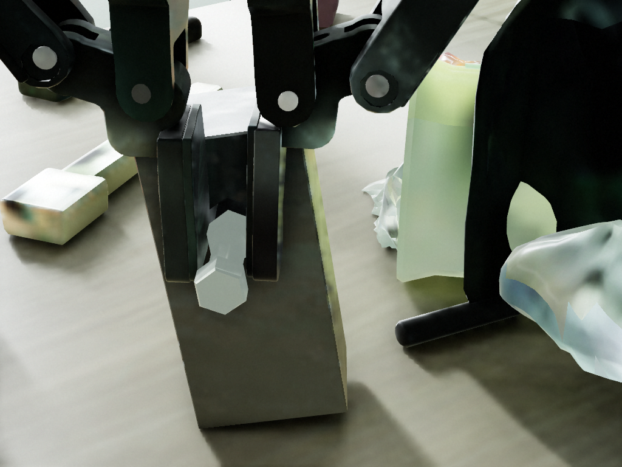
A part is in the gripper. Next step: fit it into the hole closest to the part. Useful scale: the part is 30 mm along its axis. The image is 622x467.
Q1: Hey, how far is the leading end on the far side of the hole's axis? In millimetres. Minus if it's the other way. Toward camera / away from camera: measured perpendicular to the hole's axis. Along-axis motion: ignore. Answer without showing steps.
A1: 1.9
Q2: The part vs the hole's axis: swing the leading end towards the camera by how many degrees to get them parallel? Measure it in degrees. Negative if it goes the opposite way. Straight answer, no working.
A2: 1
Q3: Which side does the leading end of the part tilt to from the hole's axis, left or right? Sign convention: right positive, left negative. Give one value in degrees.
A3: 1
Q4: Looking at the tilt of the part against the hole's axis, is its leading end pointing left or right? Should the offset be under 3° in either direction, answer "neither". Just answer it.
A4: neither
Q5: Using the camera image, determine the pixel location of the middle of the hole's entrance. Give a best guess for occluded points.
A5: (231, 221)
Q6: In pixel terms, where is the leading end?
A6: (232, 231)
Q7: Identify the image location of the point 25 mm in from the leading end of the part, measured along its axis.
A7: (222, 281)
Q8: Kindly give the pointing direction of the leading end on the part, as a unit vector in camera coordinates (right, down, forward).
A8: [0.03, -0.44, 0.90]
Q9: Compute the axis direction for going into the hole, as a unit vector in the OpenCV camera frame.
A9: [0.02, -0.46, 0.89]
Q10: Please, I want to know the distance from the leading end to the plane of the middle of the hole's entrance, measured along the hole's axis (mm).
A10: 1.5 mm
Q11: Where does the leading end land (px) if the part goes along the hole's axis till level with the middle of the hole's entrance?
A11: (233, 228)
